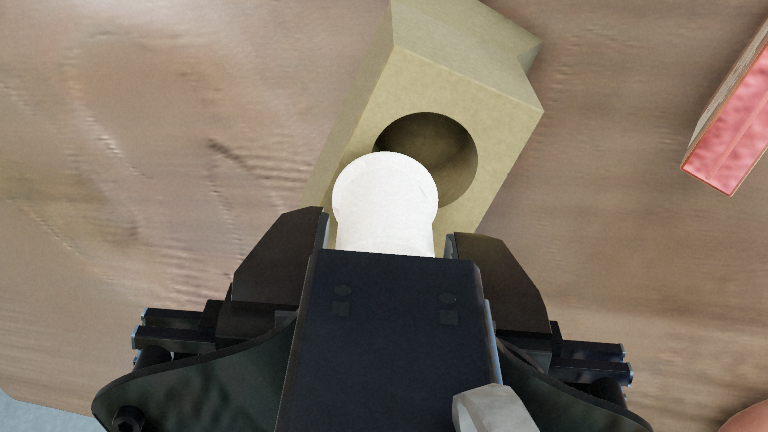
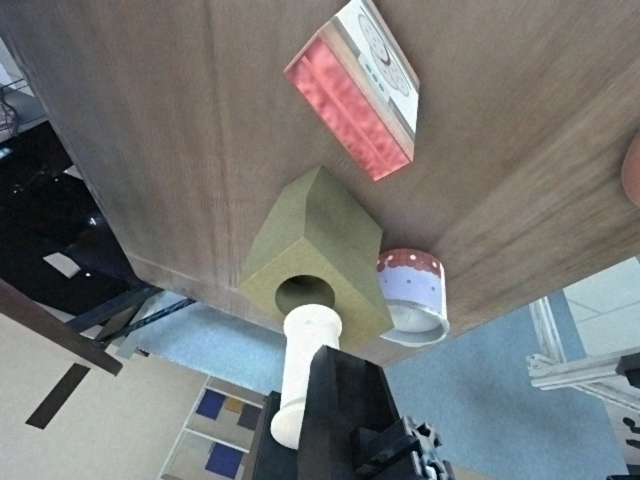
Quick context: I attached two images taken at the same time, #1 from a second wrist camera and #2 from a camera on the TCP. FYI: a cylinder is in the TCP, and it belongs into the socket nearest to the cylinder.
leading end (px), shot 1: x=385, y=199
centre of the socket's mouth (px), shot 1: x=424, y=162
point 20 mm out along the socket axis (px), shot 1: x=428, y=193
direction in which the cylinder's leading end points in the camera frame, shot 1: [0.00, -0.47, 0.88]
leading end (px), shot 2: x=312, y=325
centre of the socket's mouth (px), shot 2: x=305, y=299
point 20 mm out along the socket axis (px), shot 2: x=303, y=329
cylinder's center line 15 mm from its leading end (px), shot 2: x=312, y=349
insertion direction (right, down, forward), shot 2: [-0.02, -0.48, 0.88]
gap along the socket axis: 4.3 mm
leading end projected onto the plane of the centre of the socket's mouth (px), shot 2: x=312, y=319
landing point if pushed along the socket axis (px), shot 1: x=384, y=192

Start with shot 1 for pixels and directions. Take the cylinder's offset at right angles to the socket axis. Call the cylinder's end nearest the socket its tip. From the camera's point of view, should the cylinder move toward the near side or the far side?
Toward the near side.

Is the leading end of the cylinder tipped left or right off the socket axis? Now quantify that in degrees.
right, 0.8 deg

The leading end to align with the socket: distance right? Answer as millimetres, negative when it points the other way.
11.9

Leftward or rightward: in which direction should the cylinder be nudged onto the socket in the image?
Rightward
